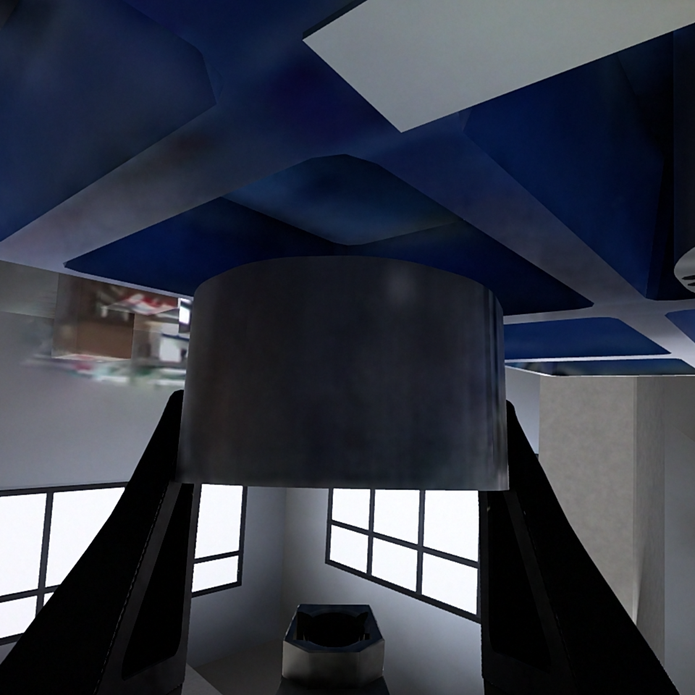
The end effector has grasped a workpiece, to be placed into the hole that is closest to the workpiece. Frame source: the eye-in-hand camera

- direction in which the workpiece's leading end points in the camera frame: [0.02, -0.98, 0.21]

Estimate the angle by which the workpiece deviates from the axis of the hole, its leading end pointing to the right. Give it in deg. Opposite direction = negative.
-1

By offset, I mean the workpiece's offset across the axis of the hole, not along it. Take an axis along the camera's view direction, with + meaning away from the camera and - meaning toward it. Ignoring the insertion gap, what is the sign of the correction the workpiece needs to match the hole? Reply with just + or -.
+

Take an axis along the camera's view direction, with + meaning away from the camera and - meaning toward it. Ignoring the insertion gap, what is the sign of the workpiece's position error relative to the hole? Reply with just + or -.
-
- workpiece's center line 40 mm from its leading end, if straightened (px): (342, 480)
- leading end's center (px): (350, 319)
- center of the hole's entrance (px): (345, 288)

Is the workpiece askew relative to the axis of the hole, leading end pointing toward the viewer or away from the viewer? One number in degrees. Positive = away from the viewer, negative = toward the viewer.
+8

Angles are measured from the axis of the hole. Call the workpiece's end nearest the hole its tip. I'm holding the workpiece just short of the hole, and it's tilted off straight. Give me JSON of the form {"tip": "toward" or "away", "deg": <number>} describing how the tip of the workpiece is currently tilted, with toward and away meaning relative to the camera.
{"tip": "away", "deg": 8}
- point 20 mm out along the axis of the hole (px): (342, 361)
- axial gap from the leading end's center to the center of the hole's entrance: 10.0 mm
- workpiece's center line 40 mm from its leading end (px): (344, 482)
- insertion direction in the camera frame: [0.04, -1.00, 0.08]
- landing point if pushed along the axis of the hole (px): (351, 280)
